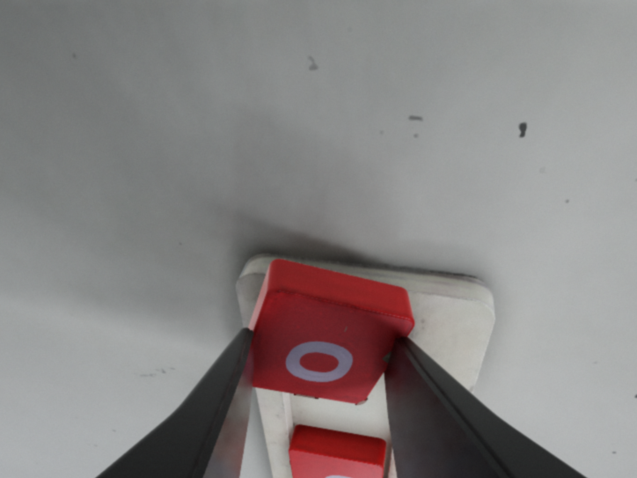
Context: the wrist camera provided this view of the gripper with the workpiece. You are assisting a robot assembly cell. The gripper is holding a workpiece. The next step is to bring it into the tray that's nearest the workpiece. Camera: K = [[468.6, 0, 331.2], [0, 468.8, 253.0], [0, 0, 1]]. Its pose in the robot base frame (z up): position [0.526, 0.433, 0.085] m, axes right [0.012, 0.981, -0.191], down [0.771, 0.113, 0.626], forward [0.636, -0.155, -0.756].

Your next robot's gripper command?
Swing the workpiece's tail end 12.8° left and 2.6° farther from the camera, pivoting on its leading end. Turn it 19.6° counterclockwise, as seen from its tail end. Move the workpiece 8.2 mm right and 30.8 mm farther from the camera. Then slide it straight in.

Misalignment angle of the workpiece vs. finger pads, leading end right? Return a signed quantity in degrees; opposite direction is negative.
0.0

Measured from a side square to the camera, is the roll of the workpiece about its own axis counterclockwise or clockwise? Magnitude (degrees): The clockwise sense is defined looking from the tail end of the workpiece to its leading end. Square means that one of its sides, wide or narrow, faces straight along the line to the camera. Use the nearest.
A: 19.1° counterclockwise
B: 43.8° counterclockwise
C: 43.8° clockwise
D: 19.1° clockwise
D

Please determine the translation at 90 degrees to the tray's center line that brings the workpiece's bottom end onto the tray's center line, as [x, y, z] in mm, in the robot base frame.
[31.8, 3.2, 0.0]

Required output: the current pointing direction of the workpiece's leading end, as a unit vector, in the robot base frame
[0.01, -0.23, -0.97]

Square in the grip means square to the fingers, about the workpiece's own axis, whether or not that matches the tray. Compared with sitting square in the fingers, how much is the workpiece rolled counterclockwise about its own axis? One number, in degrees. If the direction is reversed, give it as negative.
-12.9

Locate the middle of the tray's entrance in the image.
[339, 385]

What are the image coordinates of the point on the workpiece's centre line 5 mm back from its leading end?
[321, 339]

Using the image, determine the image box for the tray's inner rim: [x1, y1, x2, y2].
[268, 289, 412, 457]

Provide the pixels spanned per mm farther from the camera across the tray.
2.1

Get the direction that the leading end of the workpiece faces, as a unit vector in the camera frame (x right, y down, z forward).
[-0.04, -0.63, 0.78]

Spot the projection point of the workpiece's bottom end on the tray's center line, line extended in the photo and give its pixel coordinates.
[335, 402]

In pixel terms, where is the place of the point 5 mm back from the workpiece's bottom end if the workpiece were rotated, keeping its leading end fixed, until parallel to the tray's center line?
[316, 338]

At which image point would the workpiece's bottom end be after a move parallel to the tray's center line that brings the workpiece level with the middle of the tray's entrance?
[325, 305]
